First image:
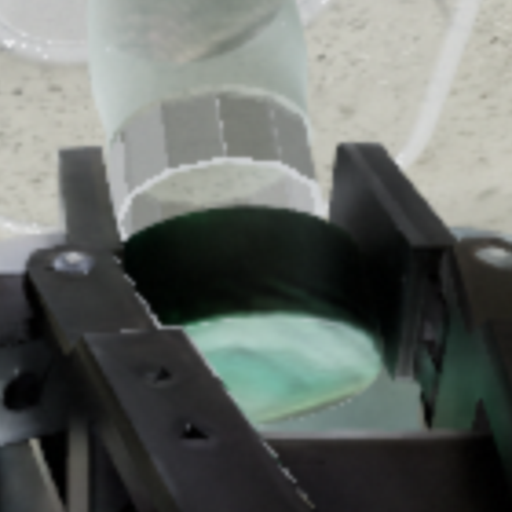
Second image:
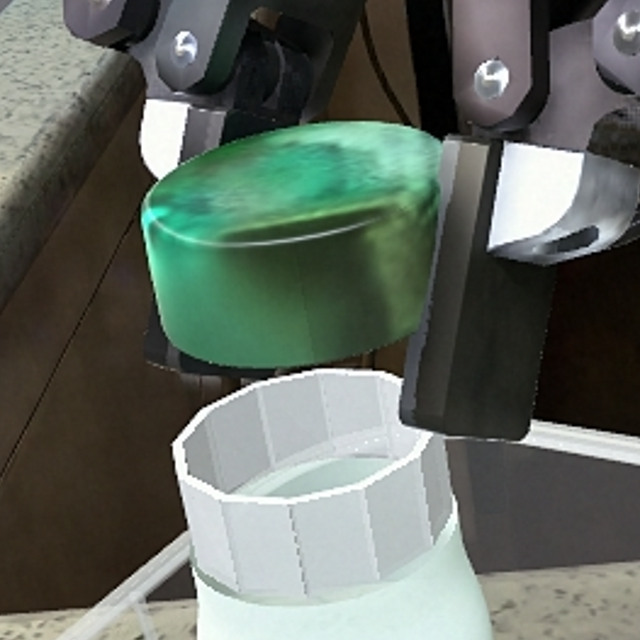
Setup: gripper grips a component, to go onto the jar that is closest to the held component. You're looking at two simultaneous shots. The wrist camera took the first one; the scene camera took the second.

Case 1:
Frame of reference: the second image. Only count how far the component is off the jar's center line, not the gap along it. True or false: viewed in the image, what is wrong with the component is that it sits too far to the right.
True

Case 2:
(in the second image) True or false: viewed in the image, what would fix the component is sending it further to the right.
False

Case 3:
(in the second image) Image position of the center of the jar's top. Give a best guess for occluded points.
(305, 432)

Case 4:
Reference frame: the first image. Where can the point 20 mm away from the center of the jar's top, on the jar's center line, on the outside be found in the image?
(233, 322)

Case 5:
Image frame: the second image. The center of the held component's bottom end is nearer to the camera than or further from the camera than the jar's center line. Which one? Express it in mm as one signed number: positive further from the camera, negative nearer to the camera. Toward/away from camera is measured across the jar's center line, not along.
+7

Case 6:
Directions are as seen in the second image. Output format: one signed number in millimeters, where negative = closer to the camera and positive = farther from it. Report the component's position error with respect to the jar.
7

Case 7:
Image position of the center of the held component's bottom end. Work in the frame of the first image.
(227, 275)

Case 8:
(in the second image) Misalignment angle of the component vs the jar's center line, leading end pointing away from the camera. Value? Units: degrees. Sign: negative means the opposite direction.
0.0

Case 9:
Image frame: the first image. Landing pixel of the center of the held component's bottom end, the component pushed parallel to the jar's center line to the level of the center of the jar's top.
(215, 191)

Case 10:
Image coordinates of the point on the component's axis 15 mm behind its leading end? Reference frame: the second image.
(298, 192)

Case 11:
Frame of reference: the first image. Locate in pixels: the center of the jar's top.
(218, 218)

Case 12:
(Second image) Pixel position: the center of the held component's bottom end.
(316, 296)

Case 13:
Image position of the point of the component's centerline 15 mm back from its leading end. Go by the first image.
(240, 363)

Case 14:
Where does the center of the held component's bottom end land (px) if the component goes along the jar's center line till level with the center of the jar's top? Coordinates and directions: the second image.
(335, 401)
